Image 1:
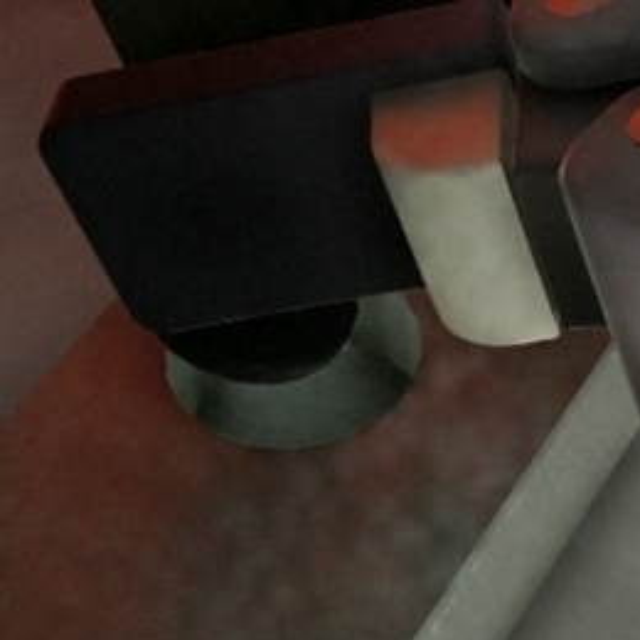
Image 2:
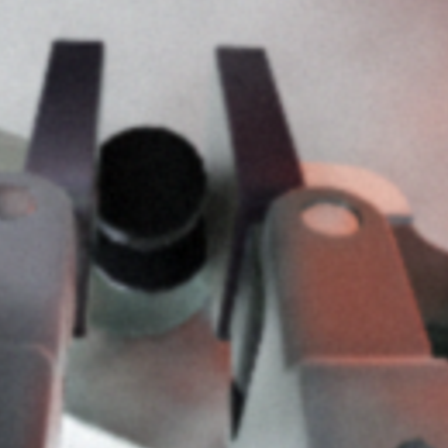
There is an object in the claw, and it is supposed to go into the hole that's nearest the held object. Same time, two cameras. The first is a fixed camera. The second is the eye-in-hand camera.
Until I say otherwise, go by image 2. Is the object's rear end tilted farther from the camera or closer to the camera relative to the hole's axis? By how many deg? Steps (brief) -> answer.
If it were straight, the object would be seen about 38° from end-on
It's seen about 19° from end-on
Its rear end leans 38 - 19 = 19° closer to the camera, so its lower end points farther from the camera
Answer: 19 deg closer
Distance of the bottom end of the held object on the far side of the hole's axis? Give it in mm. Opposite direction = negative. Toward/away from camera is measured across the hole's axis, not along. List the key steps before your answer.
Image 2: lower end at (150, 234), hole at (138, 271)
Image 1: lower end at (245, 306), hole at (294, 349)
Let g be the gap along the axis, d the offset away from image 2's camera, and s the offset to the right in image 2
s ≈ 2.5 mm
In image 2 it looks 5.4 mm out along the axis: 0.59 g + 0.81 d - 0.01 s = 5.4
In image 1 it looks -3.6 mm across the axis (right is positive): -0.99 d + 0.12 s = -3.6
Solving: g = 3.8 mm, d = 3.9 mm
Answer: 3.9
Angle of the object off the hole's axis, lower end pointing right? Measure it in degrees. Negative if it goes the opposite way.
0
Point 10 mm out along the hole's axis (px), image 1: (281, 278)
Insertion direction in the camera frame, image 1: [-0.08, 0.60, 0.79]
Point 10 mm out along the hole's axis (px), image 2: (132, 231)
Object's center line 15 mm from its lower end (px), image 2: (147, 198)
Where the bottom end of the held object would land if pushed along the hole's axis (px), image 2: (152, 249)
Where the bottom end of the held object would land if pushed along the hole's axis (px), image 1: (251, 332)
